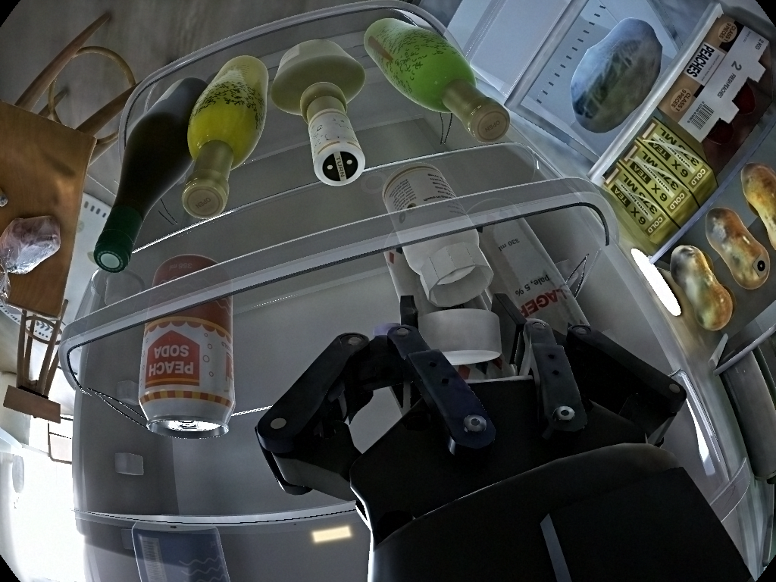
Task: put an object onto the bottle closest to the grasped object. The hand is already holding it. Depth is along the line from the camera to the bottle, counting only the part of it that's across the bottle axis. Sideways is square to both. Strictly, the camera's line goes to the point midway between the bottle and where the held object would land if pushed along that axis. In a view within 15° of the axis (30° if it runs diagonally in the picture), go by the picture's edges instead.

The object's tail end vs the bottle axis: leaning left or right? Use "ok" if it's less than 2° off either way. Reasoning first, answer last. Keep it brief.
Leading end at (455, 322)
10 mm back along its center line: (456, 341)
If it were straight, that would be at (462, 339)
The difference has a component of 5.9 px left
At about 2.02 px/mm, that's 5.9 / 2.02 = 2.9 mm
Its tail end leans asin(2.9 / 10) = 17° that way, so its leading end points right
Final answer: Left
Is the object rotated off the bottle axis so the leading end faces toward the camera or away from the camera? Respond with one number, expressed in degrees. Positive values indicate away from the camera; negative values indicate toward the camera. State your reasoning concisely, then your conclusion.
Leading end at (455, 322)
10 mm back along its center line: (456, 341)
If it were straight, that would be at (462, 339)
The difference has a component of 0.6 px away from the camera
At about 0.67 px/mm, that's 0.6 / 0.67 = 0.9 mm
Its tail end leans asin(0.9 / 10) = 5° that way, so its leading end points toward the camera
Final answer: -5
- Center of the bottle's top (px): (461, 287)
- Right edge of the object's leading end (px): (498, 317)
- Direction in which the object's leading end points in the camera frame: [0.00, -0.93, 0.37]
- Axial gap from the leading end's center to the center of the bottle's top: 17.8 mm
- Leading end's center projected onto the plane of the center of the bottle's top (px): (443, 293)
